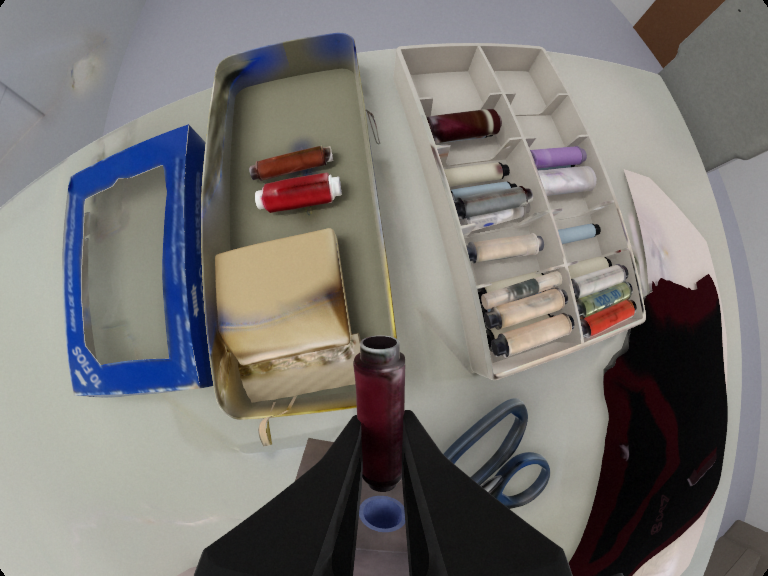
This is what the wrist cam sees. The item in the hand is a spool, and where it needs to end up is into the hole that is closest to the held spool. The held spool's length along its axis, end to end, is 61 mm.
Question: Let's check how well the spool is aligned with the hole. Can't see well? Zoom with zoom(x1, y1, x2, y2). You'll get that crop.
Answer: zoom(250, 280, 510, 540)
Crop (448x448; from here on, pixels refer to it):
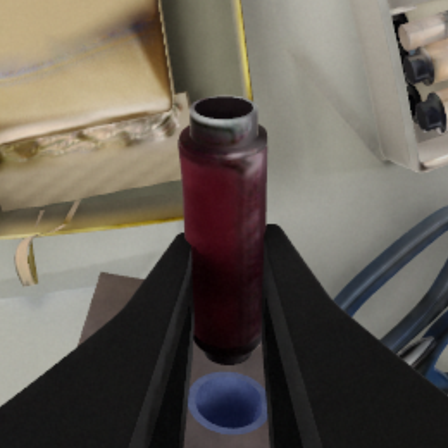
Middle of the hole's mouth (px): (229, 401)
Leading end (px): (228, 347)
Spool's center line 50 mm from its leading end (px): (224, 160)
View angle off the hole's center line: 38°
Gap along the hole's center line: 23.8 mm
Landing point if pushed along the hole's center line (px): (214, 406)
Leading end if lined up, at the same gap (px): (244, 343)
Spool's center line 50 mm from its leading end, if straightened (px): (267, 163)

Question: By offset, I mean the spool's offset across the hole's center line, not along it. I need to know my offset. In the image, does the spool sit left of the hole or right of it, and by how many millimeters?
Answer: Left of it, 3.3 mm

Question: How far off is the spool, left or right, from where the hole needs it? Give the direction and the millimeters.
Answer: 3.3 mm left

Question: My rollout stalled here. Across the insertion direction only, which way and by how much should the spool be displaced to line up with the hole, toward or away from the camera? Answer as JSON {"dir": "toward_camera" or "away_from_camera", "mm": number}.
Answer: {"dir": "away_from_camera", "mm": 2.4}

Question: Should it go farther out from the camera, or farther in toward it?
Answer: Farther out from the camera, 2.4 mm.
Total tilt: 9°
